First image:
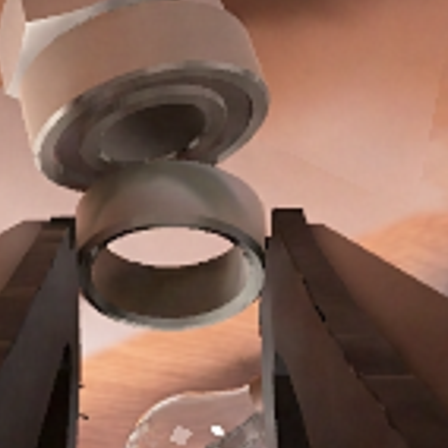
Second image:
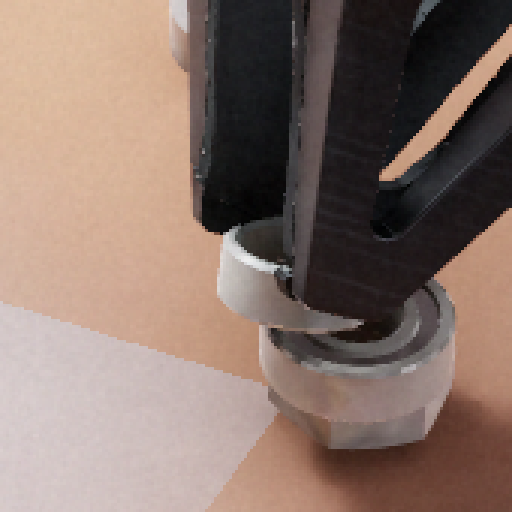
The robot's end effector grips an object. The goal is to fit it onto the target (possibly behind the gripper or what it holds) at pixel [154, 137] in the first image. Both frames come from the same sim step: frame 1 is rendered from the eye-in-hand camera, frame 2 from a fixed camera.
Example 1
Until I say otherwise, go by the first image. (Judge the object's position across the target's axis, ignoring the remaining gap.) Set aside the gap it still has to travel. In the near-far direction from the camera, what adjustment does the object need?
Move it nearer the camera.

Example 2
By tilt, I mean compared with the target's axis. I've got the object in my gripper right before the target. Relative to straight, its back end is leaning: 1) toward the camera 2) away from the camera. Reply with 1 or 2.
1

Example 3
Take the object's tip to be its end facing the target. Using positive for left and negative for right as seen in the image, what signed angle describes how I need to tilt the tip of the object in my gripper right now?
11°
